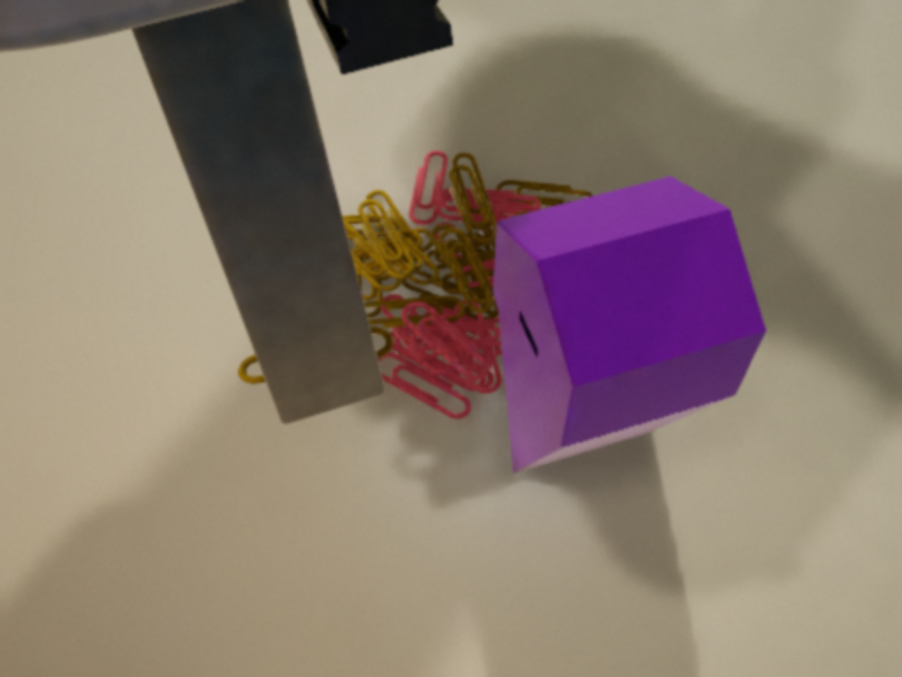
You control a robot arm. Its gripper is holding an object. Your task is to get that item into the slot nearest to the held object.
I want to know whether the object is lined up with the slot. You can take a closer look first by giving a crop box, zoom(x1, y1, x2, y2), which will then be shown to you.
zoom(320, 160, 590, 430)
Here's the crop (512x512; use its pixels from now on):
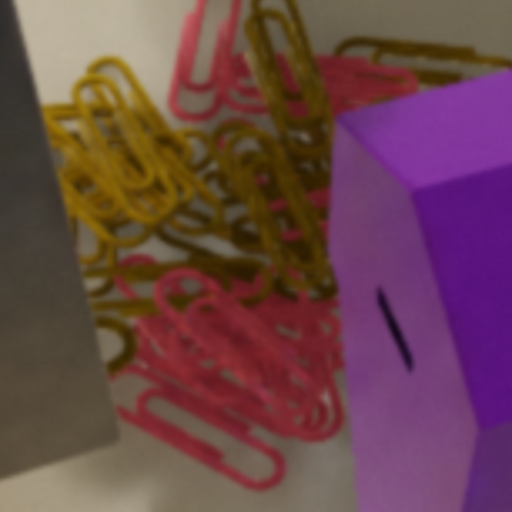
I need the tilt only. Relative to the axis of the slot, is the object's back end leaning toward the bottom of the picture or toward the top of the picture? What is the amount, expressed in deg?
up, 1 degree
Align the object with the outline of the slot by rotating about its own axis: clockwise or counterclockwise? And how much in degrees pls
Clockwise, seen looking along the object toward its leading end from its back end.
clockwise, 11 degrees
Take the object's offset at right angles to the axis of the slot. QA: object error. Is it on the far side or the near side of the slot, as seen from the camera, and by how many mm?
Far side, 2.7 mm
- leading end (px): (137, 336)
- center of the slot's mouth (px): (394, 329)
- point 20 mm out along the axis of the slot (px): (205, 382)
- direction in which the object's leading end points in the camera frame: [0.95, -0.24, 0.18]
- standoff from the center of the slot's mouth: 25.0 mm
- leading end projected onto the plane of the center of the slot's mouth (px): (372, 272)
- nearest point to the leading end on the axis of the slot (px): (156, 396)
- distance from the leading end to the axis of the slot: 6.8 mm
